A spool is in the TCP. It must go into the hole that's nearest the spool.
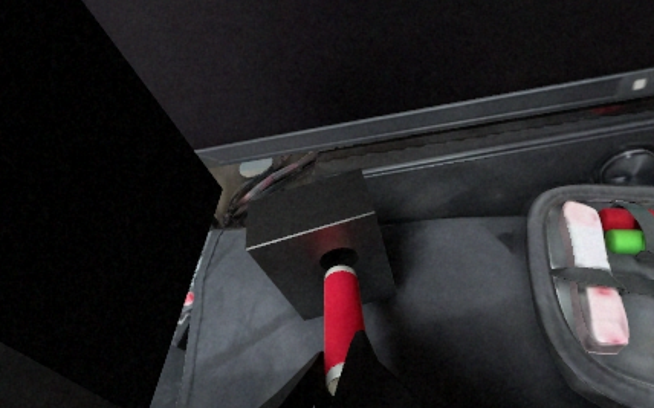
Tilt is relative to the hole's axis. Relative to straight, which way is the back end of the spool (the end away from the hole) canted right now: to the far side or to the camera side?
Camera side

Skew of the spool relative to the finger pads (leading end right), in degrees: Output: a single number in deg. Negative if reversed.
+2

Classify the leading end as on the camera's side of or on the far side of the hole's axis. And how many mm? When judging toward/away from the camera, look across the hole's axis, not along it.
8 mm to the far side

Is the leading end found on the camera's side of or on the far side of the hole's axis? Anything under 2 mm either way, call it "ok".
Far side

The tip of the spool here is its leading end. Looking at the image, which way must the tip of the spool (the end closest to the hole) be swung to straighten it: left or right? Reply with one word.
left
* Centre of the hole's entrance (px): (339, 259)
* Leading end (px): (340, 277)
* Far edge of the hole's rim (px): (341, 270)
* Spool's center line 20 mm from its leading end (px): (343, 307)
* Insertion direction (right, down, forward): [-0.15, -0.67, 0.73]
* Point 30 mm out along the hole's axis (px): (349, 315)
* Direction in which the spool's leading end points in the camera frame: [-0.03, -0.45, 0.89]
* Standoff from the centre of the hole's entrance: 5 mm
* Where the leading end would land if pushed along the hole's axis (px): (339, 268)
